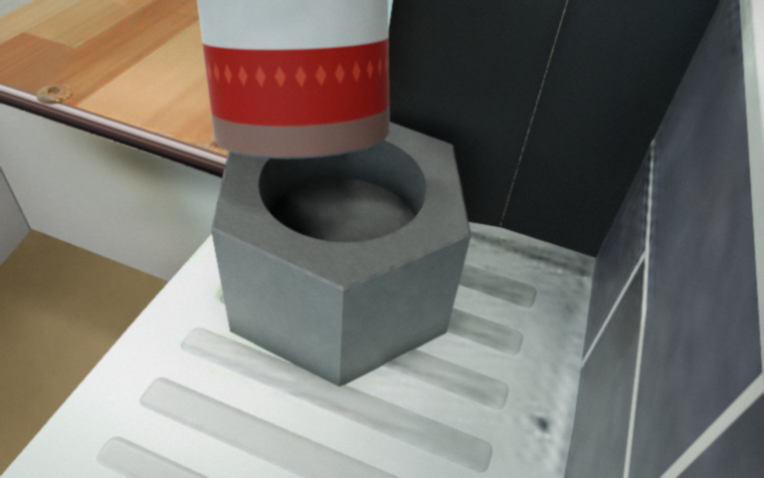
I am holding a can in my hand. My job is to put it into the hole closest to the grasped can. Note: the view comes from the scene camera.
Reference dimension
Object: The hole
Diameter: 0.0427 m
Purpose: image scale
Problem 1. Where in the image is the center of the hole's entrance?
x=343, y=181
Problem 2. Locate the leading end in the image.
x=303, y=135
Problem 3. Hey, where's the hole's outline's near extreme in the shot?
x=345, y=242
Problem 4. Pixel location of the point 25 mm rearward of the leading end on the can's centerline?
x=296, y=23
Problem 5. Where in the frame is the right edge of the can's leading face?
x=389, y=132
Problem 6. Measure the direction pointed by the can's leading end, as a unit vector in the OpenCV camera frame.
[0.01, 0.91, 0.41]
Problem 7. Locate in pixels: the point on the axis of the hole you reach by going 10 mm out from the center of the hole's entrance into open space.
x=344, y=150
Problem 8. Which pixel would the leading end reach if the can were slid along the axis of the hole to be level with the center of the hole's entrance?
x=304, y=180
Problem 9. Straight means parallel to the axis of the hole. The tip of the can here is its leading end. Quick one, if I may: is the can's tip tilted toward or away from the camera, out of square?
Toward
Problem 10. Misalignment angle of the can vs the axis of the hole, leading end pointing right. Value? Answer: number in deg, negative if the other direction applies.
3
